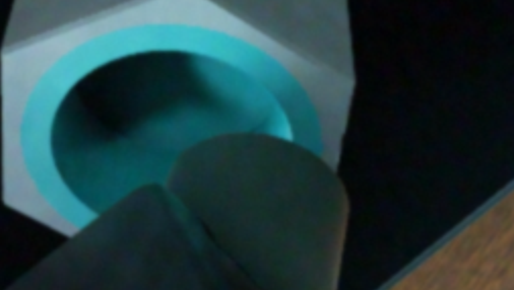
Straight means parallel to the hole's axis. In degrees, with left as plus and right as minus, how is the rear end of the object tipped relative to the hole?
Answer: +9°
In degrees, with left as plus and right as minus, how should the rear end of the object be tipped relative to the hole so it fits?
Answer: -9°
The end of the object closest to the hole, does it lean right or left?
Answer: It leans right.
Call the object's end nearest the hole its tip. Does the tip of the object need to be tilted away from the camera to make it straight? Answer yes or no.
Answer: yes
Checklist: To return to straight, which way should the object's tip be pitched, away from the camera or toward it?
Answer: The tip should be pitched 4° away from the camera.
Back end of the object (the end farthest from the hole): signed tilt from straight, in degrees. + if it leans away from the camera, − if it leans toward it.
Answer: 4°
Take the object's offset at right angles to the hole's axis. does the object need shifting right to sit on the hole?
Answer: no
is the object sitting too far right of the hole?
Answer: yes
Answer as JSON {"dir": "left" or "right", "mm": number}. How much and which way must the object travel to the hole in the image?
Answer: {"dir": "left", "mm": 6.9}
